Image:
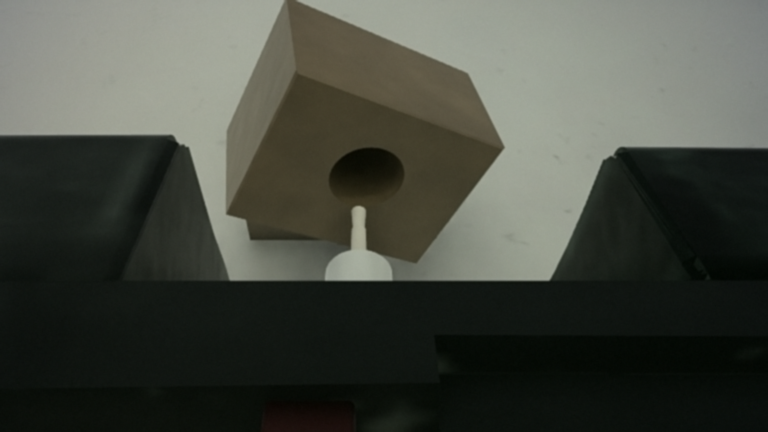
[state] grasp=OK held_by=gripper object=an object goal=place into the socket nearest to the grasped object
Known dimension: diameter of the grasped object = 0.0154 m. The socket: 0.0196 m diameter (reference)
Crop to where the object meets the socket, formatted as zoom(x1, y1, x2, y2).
zoom(220, 110, 450, 340)
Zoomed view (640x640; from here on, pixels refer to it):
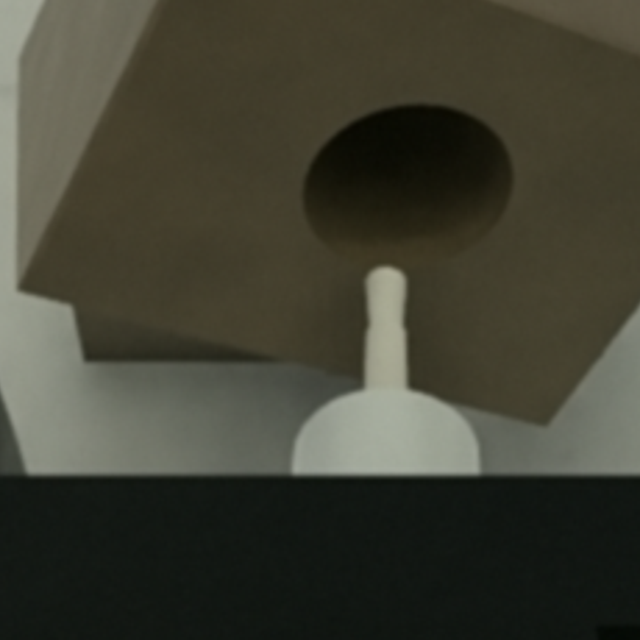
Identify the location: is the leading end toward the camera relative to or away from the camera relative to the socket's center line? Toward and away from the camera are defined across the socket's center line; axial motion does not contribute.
away
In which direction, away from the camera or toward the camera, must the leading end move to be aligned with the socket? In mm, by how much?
toward, 8 mm
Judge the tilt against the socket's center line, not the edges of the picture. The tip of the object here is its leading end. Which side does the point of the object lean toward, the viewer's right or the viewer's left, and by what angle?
The viewer's right, 7°
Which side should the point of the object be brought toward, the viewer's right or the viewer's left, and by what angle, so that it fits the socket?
The viewer's left, 7°
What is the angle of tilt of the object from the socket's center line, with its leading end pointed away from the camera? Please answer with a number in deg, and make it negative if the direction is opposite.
6
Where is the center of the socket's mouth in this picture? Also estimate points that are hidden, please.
(408, 190)
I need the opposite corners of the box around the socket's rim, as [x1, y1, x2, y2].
[302, 104, 513, 269]
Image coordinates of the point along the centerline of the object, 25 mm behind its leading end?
(386, 459)
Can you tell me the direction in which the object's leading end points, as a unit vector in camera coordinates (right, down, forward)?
[-0.03, -0.62, 0.78]
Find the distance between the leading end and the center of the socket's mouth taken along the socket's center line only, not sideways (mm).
2 mm
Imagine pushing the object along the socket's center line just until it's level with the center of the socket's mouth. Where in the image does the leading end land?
(382, 260)
